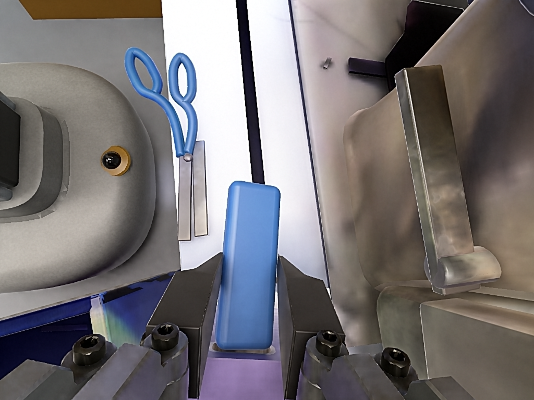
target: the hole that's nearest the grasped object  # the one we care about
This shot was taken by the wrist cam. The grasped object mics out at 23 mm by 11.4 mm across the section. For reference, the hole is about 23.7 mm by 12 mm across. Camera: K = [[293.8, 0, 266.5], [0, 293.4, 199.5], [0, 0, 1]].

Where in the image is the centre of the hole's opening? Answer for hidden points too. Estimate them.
[241, 347]
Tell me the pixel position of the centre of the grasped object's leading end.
[243, 348]
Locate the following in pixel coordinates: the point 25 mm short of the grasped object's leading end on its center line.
[248, 283]
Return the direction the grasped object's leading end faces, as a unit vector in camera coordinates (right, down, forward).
[-0.07, 0.98, -0.20]
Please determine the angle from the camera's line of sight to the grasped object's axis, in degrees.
75°
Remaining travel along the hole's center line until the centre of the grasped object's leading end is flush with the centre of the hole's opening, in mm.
0.3 mm
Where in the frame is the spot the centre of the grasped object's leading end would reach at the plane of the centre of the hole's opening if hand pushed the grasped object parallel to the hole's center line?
[243, 349]
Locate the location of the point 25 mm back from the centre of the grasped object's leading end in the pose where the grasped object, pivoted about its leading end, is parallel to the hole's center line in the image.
[248, 284]
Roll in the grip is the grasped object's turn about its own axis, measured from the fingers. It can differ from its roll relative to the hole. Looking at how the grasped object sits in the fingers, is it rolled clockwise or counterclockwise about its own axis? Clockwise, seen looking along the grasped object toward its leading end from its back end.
counterclockwise
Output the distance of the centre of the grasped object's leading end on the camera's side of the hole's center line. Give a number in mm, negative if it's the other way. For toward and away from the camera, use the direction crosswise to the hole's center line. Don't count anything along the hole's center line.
2.0
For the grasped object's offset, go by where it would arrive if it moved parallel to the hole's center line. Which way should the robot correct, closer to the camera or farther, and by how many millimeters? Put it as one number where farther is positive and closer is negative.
+2.0 mm
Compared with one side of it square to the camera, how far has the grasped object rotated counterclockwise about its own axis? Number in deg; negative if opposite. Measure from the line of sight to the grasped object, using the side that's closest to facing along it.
14
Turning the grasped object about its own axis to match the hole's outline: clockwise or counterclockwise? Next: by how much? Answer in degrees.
clockwise, 12°
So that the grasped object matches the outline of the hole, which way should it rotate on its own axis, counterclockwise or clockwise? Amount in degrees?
clockwise, 12°
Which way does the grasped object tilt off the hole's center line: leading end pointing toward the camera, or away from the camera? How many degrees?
toward, 1°
